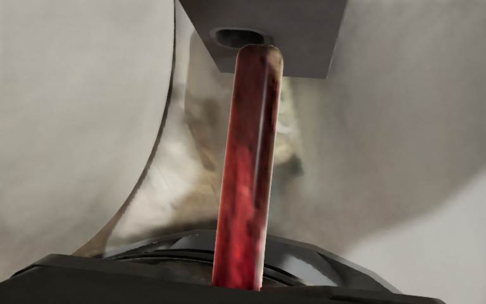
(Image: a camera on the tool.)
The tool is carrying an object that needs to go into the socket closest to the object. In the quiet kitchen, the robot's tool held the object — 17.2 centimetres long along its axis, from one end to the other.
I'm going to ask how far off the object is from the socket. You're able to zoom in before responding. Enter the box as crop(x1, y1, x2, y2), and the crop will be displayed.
crop(170, 10, 380, 220)
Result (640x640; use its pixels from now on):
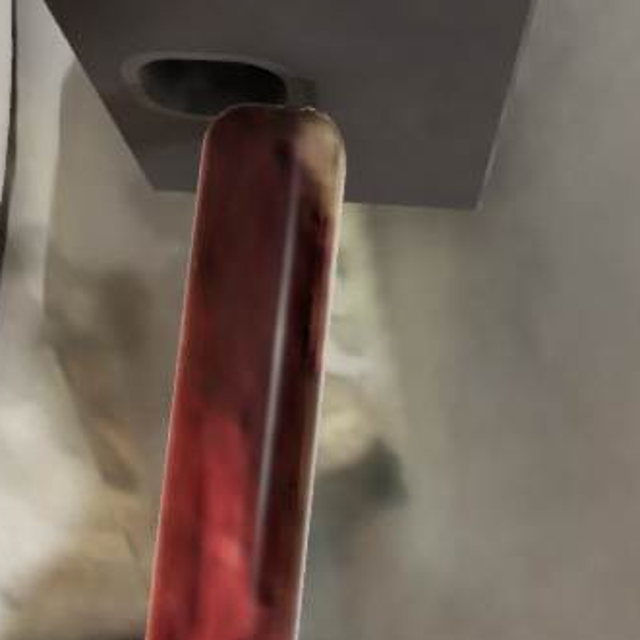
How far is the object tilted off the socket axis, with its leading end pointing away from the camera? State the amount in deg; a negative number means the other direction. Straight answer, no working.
-1
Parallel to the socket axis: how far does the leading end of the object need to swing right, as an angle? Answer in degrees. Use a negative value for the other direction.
0
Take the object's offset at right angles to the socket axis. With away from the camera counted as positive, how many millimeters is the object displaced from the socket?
-2.2 mm
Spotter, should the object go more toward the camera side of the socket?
No
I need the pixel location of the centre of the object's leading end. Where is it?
(279, 114)
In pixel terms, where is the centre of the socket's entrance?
(214, 89)
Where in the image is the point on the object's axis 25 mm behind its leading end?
(255, 339)
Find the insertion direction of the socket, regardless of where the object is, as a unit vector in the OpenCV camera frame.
[0.11, -0.99, 0.11]
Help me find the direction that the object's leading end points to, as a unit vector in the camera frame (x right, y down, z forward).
[0.10, -0.99, 0.09]
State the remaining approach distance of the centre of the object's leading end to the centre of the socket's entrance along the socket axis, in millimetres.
2.8 mm
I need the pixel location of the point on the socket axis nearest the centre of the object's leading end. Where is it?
(211, 113)
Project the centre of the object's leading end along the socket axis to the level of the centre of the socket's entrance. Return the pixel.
(281, 89)
